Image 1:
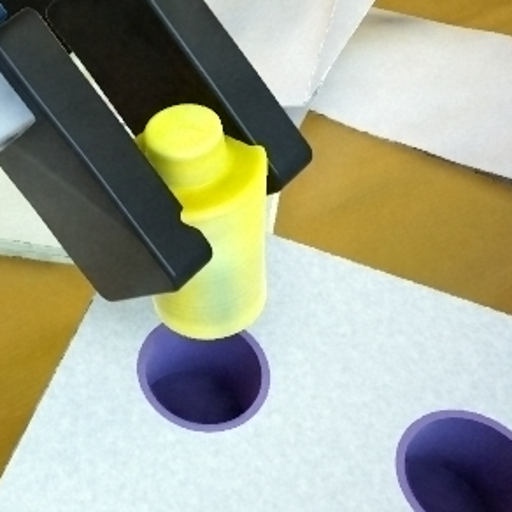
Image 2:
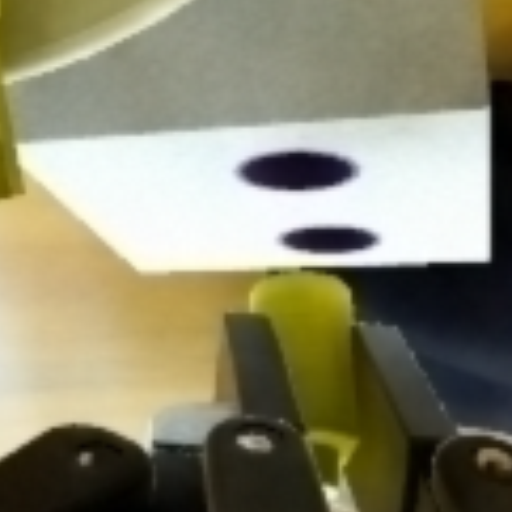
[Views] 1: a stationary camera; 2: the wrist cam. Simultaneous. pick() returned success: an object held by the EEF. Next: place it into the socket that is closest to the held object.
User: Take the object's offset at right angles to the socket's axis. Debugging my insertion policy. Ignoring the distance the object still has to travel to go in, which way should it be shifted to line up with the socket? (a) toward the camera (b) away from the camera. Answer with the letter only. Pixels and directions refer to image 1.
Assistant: a
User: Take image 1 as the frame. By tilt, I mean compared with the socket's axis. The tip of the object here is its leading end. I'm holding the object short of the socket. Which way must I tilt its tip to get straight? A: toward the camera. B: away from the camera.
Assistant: B
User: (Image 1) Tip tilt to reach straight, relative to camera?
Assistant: 4.9° away from the camera.
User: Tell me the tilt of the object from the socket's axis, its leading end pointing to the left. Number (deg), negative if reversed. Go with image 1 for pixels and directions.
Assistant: -13.3
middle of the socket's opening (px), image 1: x=203, y=370
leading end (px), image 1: x=209, y=295
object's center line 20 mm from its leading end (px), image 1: x=193, y=197
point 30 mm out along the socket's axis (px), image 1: x=226, y=270
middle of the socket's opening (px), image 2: x=297, y=172
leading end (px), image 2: x=300, y=295
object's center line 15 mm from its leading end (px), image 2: x=303, y=382
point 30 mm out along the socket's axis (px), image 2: x=300, y=347
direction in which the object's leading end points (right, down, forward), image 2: [0.08, -0.80, 0.59]
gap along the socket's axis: 22 mm
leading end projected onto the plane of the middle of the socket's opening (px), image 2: x=298, y=168
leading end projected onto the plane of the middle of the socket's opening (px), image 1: x=194, y=364
